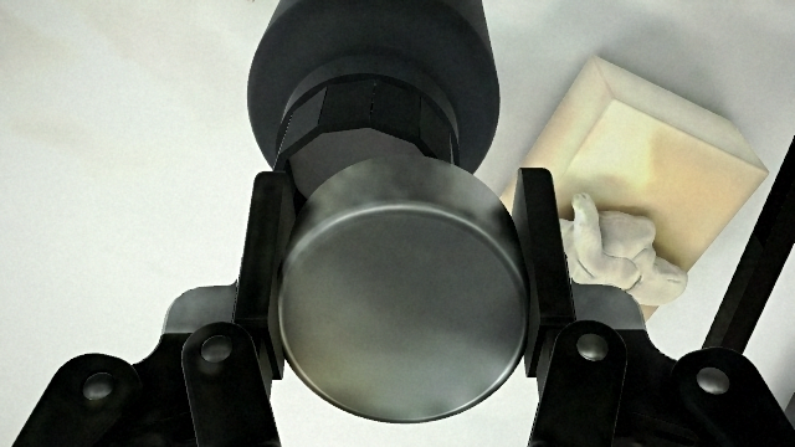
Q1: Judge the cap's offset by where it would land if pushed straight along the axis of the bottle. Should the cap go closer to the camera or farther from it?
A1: Closer

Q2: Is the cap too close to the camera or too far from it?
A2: Too far

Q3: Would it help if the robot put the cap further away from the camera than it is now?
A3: No

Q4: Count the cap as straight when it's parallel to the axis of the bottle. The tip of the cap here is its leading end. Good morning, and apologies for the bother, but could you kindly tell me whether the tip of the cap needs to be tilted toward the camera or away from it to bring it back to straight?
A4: Toward

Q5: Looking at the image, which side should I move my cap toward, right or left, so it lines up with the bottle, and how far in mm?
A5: Left, 10.3 mm
